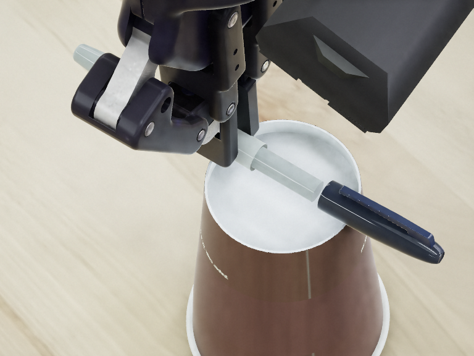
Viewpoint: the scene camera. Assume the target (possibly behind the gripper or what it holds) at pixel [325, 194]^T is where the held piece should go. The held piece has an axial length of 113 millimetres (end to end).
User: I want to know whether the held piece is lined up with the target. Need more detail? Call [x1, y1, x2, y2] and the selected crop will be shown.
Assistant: [230, 110, 350, 230]
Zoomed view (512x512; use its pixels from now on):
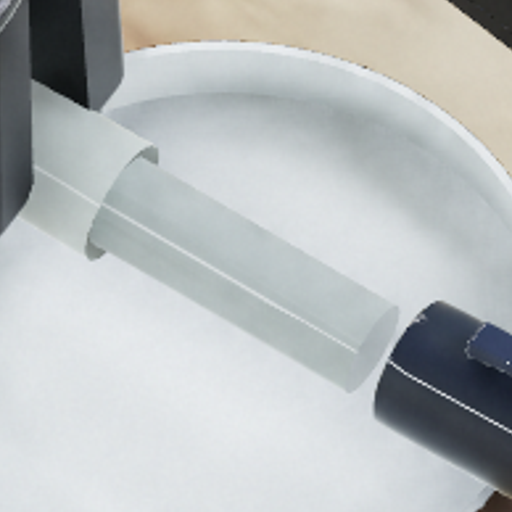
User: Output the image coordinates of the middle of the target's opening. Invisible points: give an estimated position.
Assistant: (408, 360)
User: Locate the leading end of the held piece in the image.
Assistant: (372, 349)
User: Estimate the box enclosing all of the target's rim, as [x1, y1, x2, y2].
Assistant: [376, 308, 439, 412]
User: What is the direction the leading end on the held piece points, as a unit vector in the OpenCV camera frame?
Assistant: [0.83, 0.49, -0.28]
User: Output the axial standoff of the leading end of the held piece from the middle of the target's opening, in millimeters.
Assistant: 3
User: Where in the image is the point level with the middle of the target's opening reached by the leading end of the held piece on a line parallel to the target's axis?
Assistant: (400, 365)
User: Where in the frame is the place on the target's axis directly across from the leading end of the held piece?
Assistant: (380, 345)
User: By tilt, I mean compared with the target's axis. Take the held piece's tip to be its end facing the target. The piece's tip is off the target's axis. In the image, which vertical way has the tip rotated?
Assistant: Down
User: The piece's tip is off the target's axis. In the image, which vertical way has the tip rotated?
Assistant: Down
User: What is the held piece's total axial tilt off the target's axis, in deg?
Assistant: 3
